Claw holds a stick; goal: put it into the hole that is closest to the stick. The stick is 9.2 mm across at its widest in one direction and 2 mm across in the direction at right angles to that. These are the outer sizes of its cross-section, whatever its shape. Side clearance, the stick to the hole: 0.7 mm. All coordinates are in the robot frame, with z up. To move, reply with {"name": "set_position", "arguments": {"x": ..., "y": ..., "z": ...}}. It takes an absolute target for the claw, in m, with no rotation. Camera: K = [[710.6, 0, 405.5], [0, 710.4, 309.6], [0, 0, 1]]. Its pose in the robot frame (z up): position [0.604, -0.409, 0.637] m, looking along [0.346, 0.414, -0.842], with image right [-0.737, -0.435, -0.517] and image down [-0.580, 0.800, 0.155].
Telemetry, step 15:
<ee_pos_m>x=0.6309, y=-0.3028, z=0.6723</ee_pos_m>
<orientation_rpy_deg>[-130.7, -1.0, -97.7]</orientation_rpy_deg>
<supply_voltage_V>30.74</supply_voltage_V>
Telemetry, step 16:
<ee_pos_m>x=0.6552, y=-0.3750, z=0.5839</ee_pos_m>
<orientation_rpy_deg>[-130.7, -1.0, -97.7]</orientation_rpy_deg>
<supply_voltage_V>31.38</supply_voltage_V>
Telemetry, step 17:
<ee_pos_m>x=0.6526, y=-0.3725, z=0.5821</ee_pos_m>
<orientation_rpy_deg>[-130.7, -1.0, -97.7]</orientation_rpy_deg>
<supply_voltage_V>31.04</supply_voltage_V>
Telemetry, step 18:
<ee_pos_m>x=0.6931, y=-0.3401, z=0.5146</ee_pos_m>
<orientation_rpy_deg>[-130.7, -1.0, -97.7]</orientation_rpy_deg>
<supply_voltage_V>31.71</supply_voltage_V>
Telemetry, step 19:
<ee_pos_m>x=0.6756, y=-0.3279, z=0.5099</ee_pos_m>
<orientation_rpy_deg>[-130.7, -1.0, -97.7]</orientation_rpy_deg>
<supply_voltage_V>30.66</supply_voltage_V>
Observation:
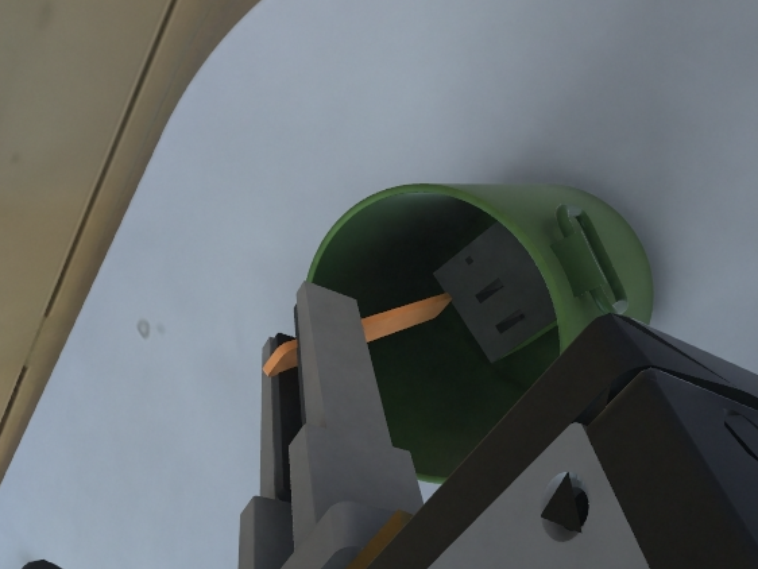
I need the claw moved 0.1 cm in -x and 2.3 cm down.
{"name": "set_position", "arguments": {"x": 0.6746, "y": -0.3279, "z": 0.4869}}
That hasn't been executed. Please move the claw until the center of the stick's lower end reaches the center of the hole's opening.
{"name": "set_position", "arguments": {"x": 0.6731, "y": -0.3307, "z": 0.4848}}
